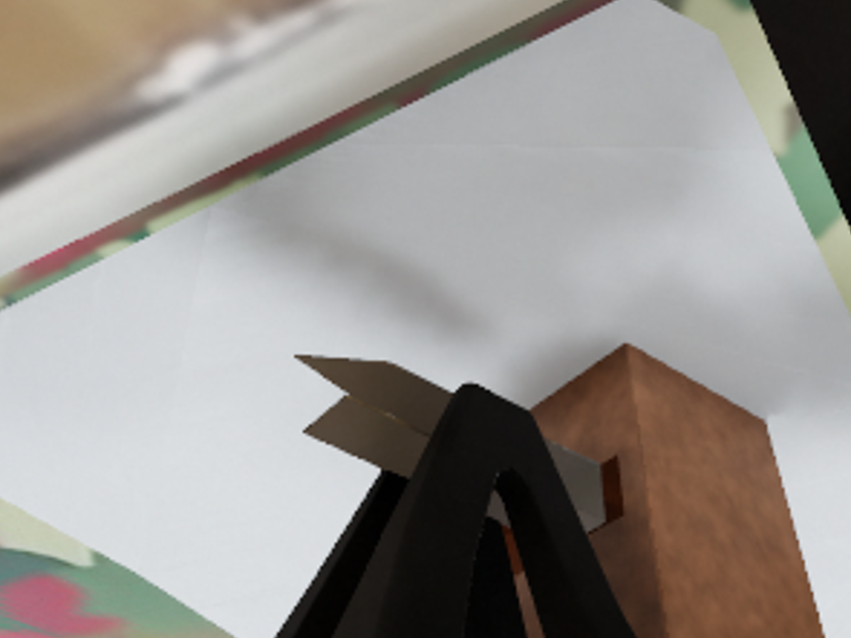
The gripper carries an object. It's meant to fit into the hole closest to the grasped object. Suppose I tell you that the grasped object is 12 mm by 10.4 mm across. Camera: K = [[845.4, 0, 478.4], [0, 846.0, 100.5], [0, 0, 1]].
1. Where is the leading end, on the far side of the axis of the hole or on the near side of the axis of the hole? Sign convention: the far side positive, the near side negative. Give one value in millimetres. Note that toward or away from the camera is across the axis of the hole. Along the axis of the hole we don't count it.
-5.0

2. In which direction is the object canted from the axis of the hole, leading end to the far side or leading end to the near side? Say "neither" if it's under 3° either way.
neither

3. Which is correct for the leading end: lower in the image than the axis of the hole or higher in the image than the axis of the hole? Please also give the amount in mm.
Lower, 2.4 mm

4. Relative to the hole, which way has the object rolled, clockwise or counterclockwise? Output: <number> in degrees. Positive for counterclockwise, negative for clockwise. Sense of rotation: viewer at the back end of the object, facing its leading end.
0
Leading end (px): (579, 506)
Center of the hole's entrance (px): (596, 498)
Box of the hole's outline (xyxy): [570, 454, 624, 543]
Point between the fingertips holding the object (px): (470, 416)
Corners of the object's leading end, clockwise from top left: (555, 492), (600, 464), (606, 522), (558, 550)
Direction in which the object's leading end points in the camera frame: [0.79, 0.51, 0.35]
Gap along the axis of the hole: 6.7 mm
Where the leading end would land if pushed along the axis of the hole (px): (608, 519)
